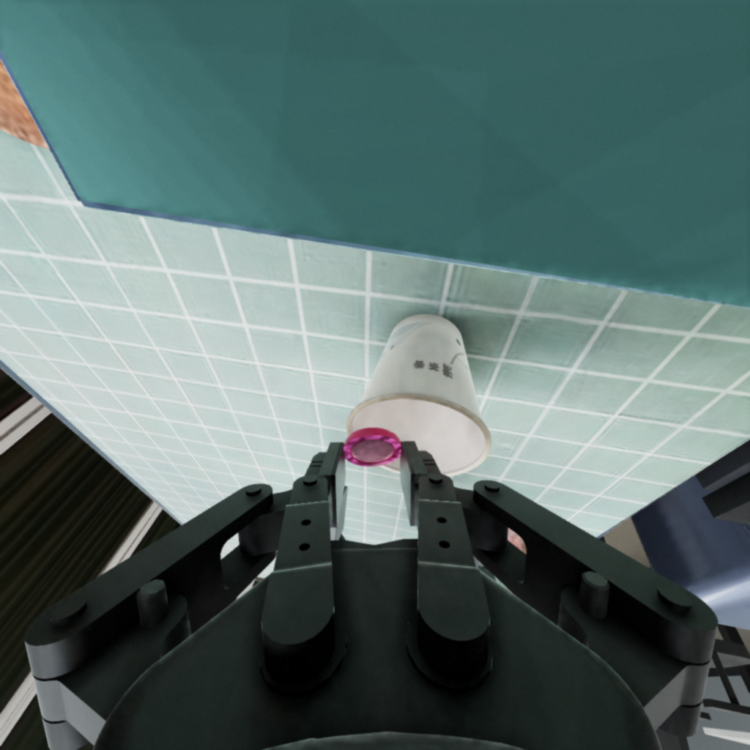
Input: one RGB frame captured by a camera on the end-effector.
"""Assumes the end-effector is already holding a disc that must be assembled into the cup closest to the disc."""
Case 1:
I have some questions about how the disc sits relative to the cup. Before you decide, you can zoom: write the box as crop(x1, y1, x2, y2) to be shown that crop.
crop(150, 190, 530, 570)
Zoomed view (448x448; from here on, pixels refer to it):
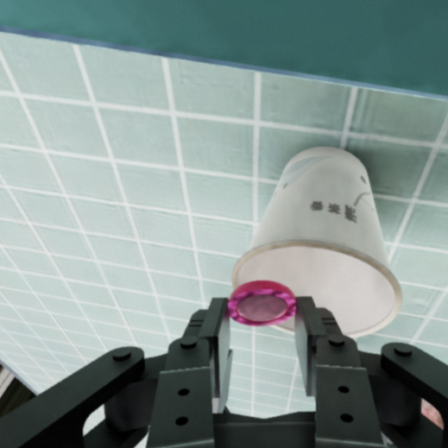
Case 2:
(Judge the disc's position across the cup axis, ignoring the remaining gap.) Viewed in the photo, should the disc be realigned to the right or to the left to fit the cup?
Right
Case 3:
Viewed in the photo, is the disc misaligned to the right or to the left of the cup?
Left
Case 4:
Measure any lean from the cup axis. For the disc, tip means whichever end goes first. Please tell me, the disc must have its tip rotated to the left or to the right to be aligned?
To the right.
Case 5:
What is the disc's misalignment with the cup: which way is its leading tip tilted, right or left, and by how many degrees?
Left, 11.4 degrees
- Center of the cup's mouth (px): [313, 297]
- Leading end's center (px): [262, 297]
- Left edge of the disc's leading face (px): [229, 296]
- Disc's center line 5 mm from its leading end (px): [262, 307]
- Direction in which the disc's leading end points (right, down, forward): [-0.02, -0.70, 0.71]
